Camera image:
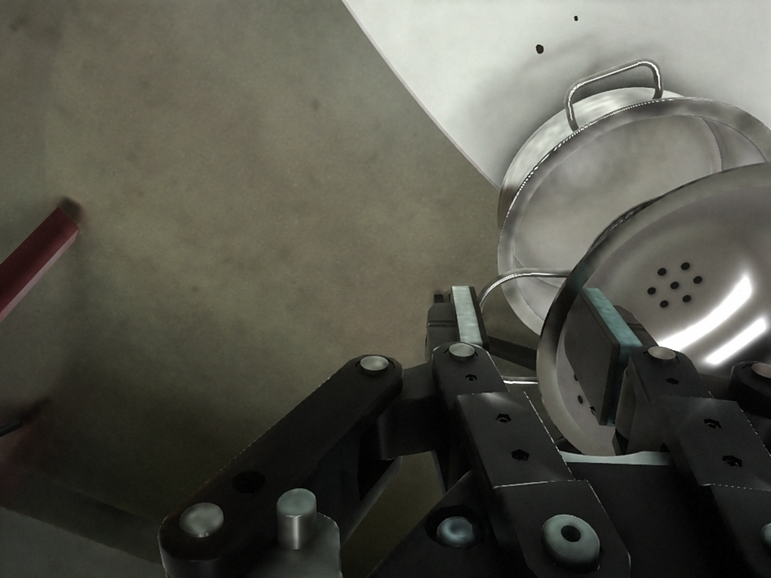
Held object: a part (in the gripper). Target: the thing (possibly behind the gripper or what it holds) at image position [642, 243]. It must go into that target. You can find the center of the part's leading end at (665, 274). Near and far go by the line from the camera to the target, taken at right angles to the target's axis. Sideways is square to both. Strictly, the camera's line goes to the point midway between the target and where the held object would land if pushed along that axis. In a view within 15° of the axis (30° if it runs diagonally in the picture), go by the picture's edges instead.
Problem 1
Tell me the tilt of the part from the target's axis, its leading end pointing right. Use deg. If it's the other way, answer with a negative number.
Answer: -2

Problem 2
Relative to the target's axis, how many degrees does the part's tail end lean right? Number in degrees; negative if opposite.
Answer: 2

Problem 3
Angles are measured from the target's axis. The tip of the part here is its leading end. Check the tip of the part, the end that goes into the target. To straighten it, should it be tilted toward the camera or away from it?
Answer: Toward the camera

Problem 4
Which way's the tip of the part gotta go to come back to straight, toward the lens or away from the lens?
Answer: Toward

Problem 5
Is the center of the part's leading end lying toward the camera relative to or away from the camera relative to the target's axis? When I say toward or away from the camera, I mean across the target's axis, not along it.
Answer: away

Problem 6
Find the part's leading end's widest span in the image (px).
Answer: 189

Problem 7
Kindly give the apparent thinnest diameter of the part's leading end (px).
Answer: 143

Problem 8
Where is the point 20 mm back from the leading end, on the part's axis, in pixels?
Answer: (693, 306)

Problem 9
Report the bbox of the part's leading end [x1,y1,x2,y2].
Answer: [577, 191, 756, 346]

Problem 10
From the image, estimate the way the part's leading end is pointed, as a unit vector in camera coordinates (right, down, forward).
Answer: [0.00, -0.49, 0.87]

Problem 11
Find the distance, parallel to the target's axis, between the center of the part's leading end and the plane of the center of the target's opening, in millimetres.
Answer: 18 mm

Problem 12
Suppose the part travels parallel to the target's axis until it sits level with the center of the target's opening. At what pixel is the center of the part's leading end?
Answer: (644, 247)

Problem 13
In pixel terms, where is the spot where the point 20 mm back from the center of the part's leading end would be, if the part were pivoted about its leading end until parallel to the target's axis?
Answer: (693, 311)
